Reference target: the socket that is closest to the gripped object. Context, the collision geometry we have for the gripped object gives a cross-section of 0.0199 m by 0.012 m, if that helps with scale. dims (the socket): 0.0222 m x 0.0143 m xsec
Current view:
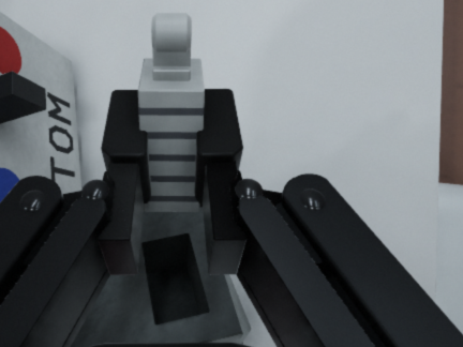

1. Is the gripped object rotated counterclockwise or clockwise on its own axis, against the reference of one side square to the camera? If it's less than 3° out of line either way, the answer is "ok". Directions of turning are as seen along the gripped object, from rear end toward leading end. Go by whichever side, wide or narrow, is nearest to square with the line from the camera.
ok
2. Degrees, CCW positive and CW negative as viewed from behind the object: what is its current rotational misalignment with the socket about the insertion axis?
-13°
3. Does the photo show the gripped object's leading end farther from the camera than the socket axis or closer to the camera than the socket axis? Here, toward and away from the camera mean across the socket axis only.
Farther
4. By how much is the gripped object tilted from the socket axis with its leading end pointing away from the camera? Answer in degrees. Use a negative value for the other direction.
-14
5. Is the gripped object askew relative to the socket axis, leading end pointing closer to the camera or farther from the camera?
Closer
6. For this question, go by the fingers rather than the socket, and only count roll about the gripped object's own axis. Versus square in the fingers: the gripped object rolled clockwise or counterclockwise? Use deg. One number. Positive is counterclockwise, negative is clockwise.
-1
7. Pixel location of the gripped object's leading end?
[171, 180]
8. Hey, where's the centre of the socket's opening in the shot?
[173, 275]
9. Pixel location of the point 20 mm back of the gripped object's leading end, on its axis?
[171, 107]
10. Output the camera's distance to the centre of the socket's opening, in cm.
11.2 cm
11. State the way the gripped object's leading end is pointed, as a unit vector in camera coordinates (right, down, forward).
[0.00, 0.83, 0.55]
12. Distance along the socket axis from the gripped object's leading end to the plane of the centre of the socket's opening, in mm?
29.5 mm
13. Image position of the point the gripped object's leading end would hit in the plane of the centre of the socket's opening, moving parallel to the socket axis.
[172, 237]
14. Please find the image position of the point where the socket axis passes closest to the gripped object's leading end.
[173, 223]
